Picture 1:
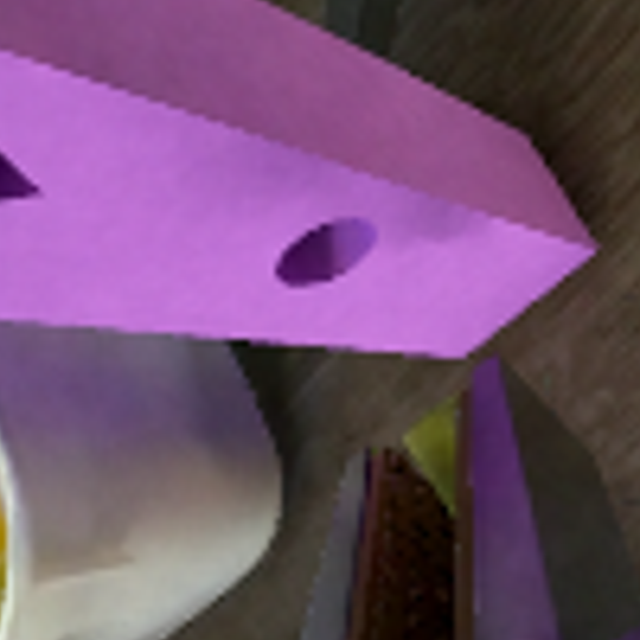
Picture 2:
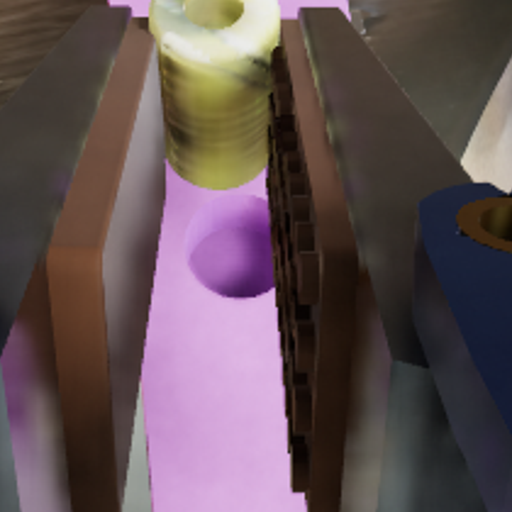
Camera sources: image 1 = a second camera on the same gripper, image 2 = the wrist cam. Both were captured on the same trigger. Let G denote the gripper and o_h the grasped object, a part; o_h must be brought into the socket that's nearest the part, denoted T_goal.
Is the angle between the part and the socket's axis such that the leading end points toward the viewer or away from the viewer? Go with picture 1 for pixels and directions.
Toward
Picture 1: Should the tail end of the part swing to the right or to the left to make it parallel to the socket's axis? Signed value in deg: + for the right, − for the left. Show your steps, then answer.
Leading end at x=439, y=410
10 mm back along its center line: x=479, y=470
If it were straight, that would be at x=473, y=472
The difference has a component of 6.5 px to the right
At about 7.4 px/mm, that's 6.5 / 7.4 = 0.9 mm
Its tail end leans asin(0.9 / 10) = 5° that way, so its leading end points to the left
Final answer: -5
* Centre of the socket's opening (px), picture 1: x=327, y=253
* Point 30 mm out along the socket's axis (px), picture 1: x=420, y=427
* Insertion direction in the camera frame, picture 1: [-0.47, -0.83, 0.29]
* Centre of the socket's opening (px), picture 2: x=239, y=245
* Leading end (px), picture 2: x=218, y=148
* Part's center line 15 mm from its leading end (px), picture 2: x=216, y=61
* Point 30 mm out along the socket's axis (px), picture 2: x=244, y=156
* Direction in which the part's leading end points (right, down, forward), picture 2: [0.00, 0.49, 0.87]
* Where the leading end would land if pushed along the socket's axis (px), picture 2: x=218, y=235
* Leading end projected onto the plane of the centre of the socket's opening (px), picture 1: x=348, y=243
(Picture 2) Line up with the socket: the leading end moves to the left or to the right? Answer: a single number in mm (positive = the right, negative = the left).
+3.1
